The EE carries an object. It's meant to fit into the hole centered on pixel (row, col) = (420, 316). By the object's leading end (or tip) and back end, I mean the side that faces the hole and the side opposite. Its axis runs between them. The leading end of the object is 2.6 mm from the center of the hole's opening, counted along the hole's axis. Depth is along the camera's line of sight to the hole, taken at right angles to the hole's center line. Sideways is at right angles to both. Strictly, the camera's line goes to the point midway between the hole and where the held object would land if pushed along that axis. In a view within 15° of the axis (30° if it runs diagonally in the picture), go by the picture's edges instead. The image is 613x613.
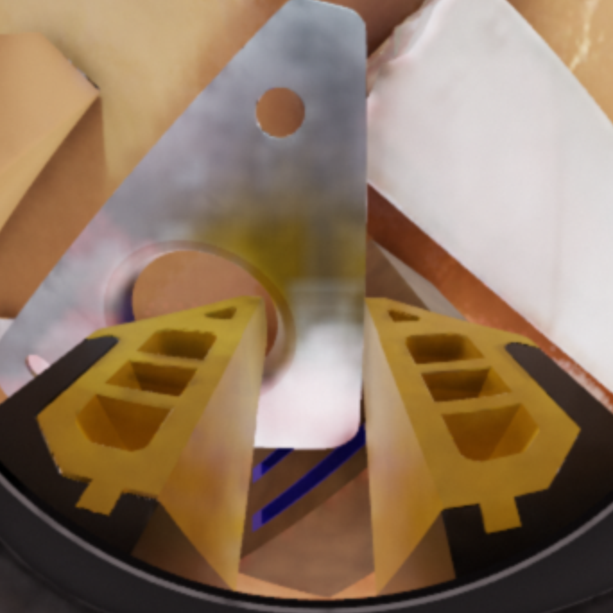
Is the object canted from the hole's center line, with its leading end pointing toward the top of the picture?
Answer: no
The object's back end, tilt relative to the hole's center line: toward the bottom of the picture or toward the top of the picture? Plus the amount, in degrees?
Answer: up, 5 degrees
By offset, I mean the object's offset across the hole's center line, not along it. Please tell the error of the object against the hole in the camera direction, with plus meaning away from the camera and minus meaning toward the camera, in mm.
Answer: -24.8 mm
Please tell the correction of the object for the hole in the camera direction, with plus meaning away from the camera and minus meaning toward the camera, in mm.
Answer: +24.8 mm
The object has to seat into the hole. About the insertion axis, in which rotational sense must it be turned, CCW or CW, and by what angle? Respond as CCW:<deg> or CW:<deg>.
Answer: CCW:8
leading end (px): [347, 439]
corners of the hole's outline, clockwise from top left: [261, 463], [375, 354], [380, 365], [261, 476]
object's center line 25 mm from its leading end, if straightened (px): [265, 397]
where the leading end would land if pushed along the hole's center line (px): [355, 443]
